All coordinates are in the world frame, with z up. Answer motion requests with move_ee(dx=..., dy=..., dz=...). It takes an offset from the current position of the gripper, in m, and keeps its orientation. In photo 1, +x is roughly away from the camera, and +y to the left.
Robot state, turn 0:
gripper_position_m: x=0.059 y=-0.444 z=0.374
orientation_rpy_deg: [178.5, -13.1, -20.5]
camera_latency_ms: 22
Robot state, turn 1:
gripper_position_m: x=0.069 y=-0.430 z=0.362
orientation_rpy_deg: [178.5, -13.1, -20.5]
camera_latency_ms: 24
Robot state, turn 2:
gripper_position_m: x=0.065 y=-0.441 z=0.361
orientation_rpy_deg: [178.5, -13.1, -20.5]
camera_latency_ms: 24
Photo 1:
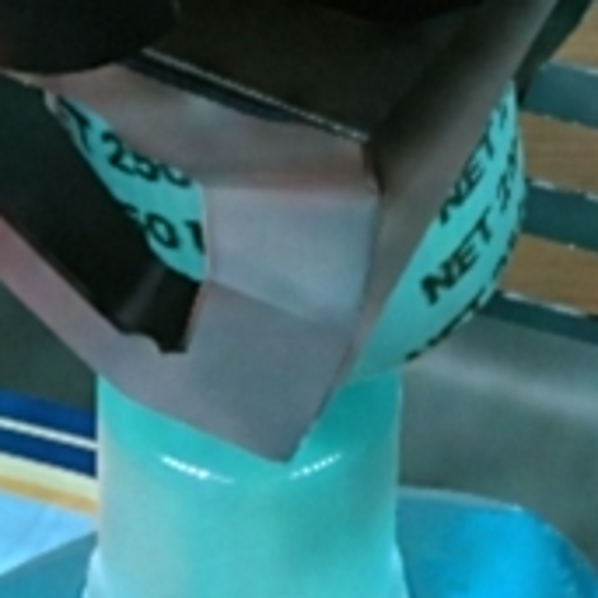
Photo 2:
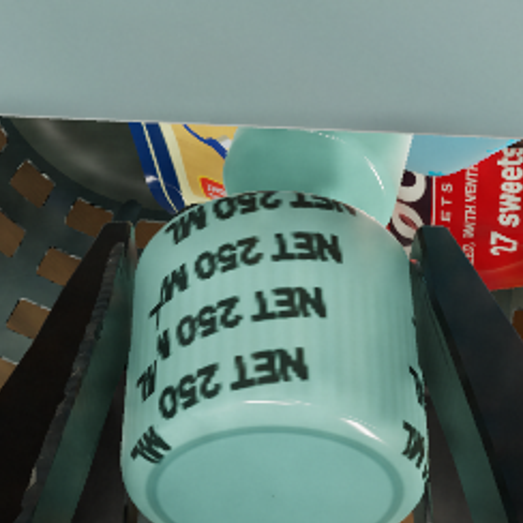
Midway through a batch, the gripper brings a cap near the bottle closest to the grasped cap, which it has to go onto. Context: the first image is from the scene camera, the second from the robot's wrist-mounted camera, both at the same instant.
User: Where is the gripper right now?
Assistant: x=0.065 y=-0.441 z=0.361

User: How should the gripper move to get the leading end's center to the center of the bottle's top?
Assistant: move_ee(dx=0.002, dy=0.004, dz=-0.019)

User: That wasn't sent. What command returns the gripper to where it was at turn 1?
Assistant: move_ee(dx=0.004, dy=0.011, dz=0.001)
